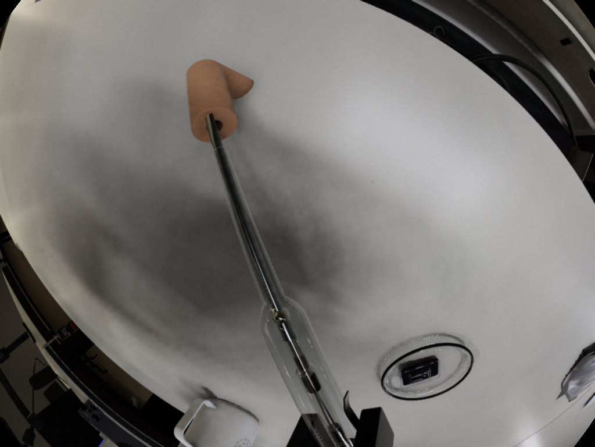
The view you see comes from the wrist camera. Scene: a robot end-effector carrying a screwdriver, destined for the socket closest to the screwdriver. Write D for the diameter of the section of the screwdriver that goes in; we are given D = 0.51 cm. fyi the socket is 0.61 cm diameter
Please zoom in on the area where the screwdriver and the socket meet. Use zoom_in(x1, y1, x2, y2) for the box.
zoom_in(140, 50, 280, 190)
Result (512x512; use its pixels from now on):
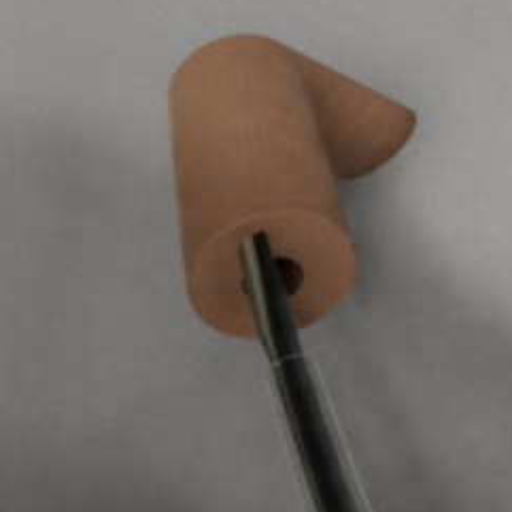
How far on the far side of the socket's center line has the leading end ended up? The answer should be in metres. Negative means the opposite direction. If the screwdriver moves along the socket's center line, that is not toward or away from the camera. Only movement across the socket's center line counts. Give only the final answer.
-0.0075
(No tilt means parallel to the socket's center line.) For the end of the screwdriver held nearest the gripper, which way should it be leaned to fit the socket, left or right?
left
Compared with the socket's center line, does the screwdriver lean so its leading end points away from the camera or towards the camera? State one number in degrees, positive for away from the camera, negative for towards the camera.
-14.1
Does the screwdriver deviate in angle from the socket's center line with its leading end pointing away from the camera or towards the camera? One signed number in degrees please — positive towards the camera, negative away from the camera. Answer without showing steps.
14.1
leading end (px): [250, 238]
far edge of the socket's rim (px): [277, 301]
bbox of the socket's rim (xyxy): [241, 257, 303, 302]
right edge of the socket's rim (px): [303, 272]
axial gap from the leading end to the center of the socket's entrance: 0.0015 m
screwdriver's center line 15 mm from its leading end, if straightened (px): [275, 362]
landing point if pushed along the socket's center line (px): [248, 227]
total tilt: 14.8 deg
